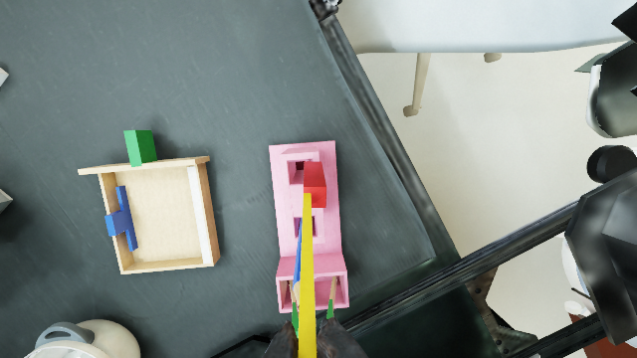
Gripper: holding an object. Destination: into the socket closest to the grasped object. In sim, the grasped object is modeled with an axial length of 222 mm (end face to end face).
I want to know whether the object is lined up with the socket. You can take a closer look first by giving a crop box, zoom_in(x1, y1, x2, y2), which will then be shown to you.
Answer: zoom_in(250, 130, 350, 230)
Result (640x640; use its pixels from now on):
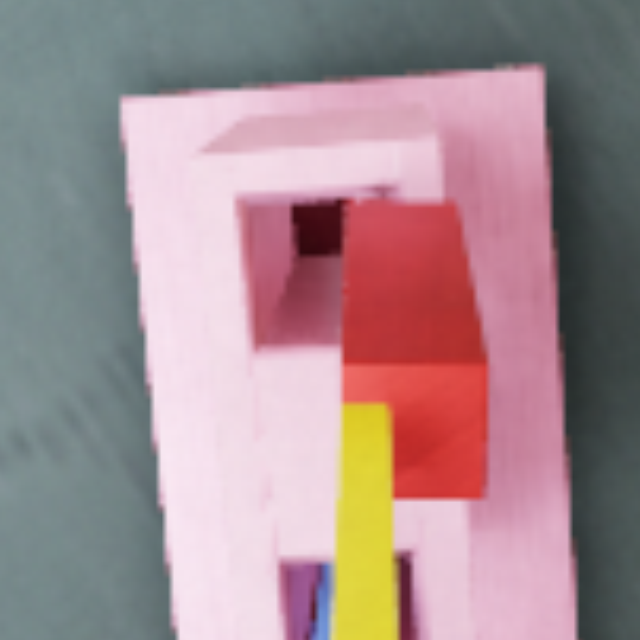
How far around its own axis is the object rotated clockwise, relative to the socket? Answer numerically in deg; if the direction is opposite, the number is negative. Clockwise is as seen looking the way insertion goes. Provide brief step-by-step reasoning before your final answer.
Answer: Across its leading end, its midline runs from (345, 253) to (456, 255)
Matched to the socket, that would run from (345, 258) to (456, 250)
So it's rolled about 5° clockwise
Answer: 5
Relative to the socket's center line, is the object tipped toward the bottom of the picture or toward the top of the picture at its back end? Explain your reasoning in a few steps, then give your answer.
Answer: Leading end at (401, 254)
50 mm back along its center line: (411, 395)
If it were straight, that would be at (405, 320)
The difference has a component of 76.2 px toward the bottom of the picture
At about 9.32 px/mm, that's 76.2 / 9.32 = 8.2 mm
Its back end leans asin(8.2 / 50) = 9° that way, so its leading end points toward the top of the picture
Answer: down
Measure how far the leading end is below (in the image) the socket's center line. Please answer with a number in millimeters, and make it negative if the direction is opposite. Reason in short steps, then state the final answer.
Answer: Leading end at (401, 254), socket at (325, 271)
Gap along the axis ≈ 3.1 mm
Pushed straight in, it lands at (401, 251)
Its miss has a component of 19.9 px toward the top of the picture
Scale that way ≈ 7.32 px/mm
Offset = 19.9 / 7.32 = 2.7 mm
Answer: -2.7
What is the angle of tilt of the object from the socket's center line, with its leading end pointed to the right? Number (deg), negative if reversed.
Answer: -1
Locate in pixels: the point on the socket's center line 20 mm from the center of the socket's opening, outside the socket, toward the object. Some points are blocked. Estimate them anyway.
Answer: (319, 295)
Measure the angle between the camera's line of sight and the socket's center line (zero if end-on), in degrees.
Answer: 9°
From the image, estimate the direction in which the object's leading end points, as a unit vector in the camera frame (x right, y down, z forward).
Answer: [-0.04, -0.33, 0.94]
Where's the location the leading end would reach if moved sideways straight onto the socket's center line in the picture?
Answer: (324, 275)
